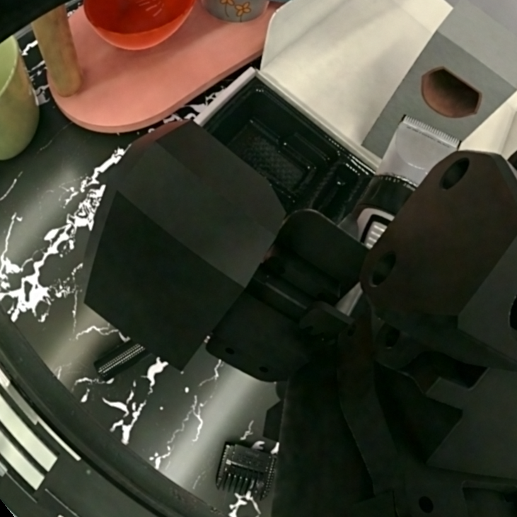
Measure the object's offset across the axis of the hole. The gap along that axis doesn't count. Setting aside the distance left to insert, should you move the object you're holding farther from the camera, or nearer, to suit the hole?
Nearer
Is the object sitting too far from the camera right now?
Yes
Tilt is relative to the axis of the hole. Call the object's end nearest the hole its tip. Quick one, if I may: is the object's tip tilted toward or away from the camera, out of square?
Toward
